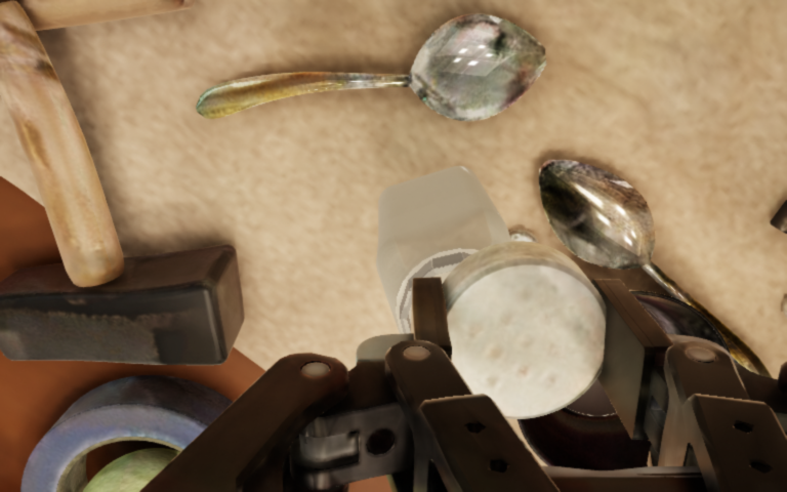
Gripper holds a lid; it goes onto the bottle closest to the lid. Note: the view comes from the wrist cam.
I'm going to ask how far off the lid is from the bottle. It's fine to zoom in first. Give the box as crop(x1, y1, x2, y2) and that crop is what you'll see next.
crop(320, 60, 670, 410)
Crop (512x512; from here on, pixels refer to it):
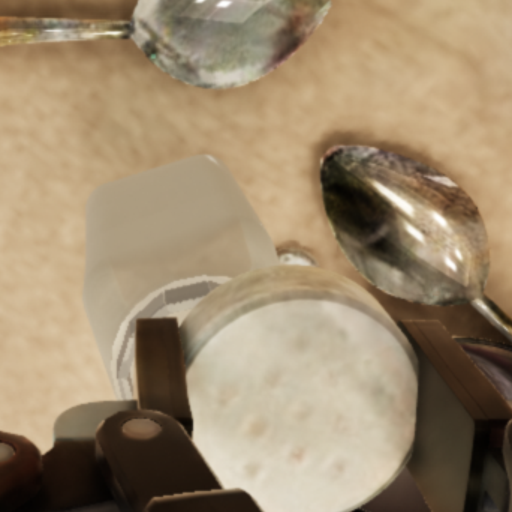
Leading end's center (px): (281, 375)
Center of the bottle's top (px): (207, 380)
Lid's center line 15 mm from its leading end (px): (297, 412)
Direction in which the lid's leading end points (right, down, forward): [-0.01, -0.30, 0.95]
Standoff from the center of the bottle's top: 23.2 mm
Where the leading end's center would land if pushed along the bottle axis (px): (262, 327)
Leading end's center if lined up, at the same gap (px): (219, 433)
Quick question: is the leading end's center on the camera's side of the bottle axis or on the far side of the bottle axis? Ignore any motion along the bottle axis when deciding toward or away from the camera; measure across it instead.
Camera's side
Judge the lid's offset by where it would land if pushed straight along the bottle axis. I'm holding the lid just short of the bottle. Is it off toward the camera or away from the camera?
It's off toward the camera.
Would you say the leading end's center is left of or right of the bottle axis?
Right
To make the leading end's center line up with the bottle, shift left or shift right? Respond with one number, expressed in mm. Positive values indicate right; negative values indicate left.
-13.3
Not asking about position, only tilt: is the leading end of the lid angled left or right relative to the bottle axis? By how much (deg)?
Left, 1°
